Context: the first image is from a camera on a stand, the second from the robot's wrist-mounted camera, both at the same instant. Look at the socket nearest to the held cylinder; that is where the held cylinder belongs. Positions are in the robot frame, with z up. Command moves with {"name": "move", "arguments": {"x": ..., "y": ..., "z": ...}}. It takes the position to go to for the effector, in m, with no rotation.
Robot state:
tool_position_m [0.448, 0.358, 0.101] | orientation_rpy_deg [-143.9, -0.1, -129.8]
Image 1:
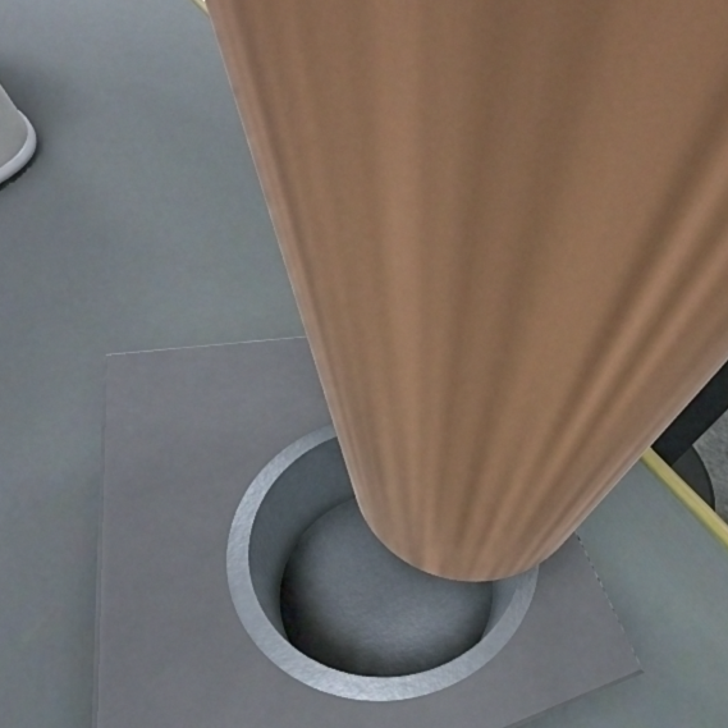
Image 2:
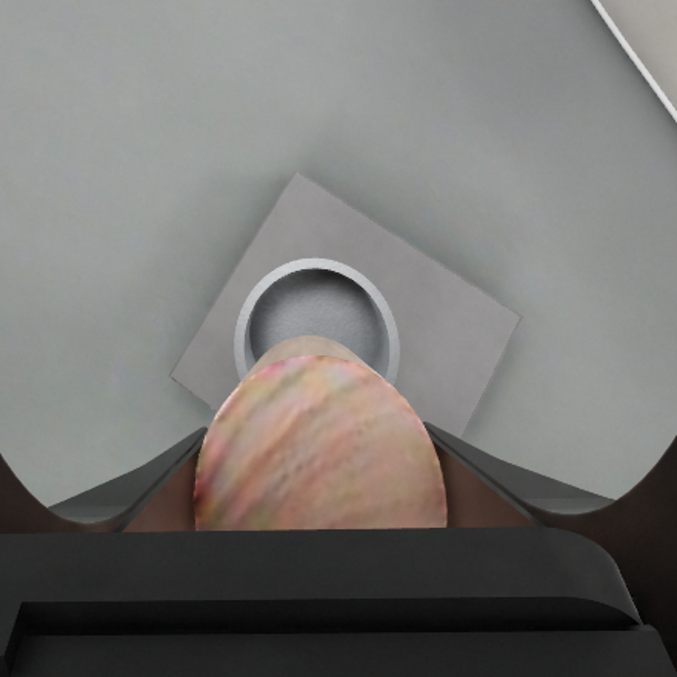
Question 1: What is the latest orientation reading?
[-143.9, -0.1, -129.8]

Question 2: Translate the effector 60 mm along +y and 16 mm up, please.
{"name": "move", "arguments": {"x": 0.448, "y": 0.418, "z": 0.117}}
